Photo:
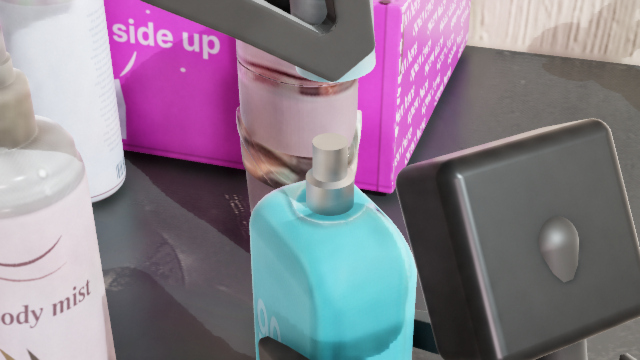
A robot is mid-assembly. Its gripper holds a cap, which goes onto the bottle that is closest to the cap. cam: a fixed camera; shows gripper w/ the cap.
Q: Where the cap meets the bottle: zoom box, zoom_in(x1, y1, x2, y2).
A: zoom_in(280, 40, 440, 200)
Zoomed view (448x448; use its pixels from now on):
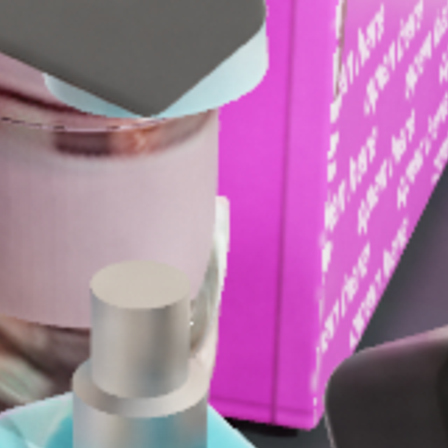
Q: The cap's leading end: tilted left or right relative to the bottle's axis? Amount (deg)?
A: Right, 4°
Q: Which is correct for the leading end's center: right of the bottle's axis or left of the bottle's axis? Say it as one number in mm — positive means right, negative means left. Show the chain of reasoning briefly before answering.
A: Leading end at x=155, y=67, bottle at x=140, y=284
Gap along the axis ≈ 24.2 mm
Pushed straight on, it lands at x=154, y=289
Its miss has a component of 14.2 px right
Scale that way ≈ 10.04 px/mm
Offset = 14.2 / 10.04 = 1.4 mm
Answer: 1.4
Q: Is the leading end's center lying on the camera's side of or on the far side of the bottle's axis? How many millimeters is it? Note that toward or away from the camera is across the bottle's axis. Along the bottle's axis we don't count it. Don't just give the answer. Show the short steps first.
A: Leading end at x=155, y=67, bottle at x=140, y=284
Gap along the axis ≈ 24.2 mm
Pushed straight on, it lands at x=154, y=289
Its miss has a component of 5.7 px towards the camera
Scale that way ≈ 4.95 px/mm
Offset = 5.7 / 4.95 = 1.2 mm
Answer: Camera's side, 1.2 mm
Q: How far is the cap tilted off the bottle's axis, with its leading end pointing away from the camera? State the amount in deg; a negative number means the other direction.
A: 1
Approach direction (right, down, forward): [0.01, 0.85, 0.53]
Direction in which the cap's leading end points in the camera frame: [0.07, 0.84, 0.54]
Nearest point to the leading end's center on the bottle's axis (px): x=140, y=62
